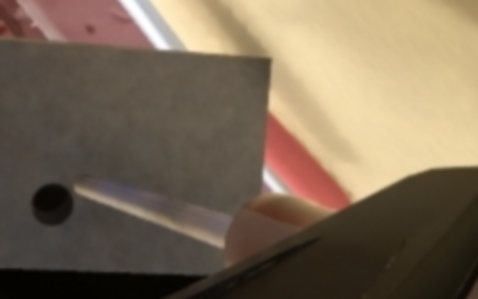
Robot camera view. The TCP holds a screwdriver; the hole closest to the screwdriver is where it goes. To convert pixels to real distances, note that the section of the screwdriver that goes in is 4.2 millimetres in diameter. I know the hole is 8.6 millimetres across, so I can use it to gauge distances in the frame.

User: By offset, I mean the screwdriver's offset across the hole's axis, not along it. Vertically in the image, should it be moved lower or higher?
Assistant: Lower

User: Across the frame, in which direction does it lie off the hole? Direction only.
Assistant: right

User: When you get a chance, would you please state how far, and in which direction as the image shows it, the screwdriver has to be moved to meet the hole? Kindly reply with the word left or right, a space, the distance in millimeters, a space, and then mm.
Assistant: left 5 mm

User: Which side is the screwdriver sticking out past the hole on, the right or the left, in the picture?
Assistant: right

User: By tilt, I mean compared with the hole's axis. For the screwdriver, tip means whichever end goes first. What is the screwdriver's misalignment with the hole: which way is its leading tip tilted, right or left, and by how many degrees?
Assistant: Left, 14 degrees

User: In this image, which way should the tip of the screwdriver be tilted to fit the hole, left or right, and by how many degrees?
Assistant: Right, 14 degrees
